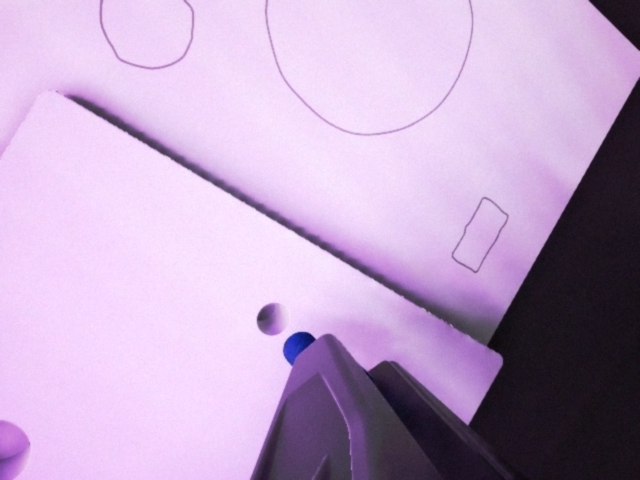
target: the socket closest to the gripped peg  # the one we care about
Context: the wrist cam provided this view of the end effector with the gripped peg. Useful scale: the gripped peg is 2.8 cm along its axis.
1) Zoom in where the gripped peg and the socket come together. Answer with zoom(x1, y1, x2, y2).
zoom(210, 280, 320, 390)
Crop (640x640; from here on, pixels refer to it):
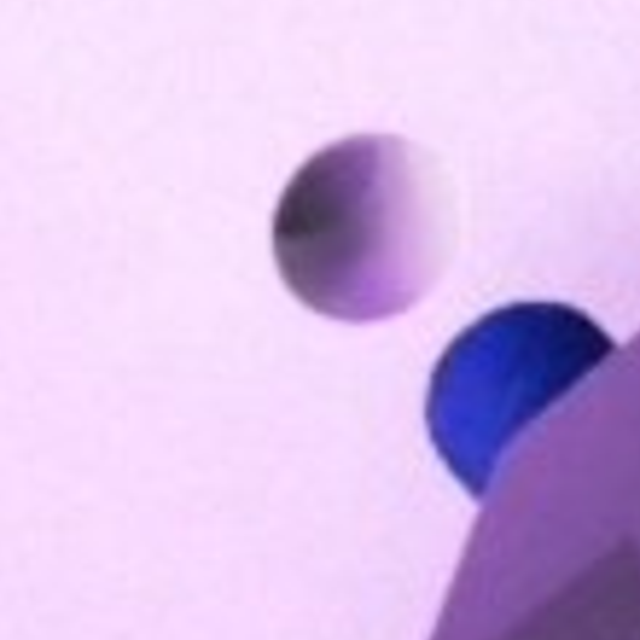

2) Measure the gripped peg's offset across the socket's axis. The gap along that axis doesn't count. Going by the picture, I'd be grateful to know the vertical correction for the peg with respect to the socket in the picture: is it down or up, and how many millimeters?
Down, 1 mm

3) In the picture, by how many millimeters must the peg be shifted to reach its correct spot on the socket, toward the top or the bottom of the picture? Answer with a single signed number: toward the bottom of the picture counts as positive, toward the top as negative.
+1 mm

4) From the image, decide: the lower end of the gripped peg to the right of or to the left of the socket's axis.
left

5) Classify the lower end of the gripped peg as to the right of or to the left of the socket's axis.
left

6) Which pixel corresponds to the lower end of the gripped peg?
(519, 393)

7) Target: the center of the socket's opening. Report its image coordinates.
(370, 228)

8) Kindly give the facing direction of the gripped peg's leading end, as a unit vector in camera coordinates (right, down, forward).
[-0.34, -0.17, 0.93]

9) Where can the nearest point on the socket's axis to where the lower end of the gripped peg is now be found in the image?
(556, 419)

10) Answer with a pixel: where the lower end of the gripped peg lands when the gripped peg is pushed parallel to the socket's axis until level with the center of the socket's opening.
(338, 205)
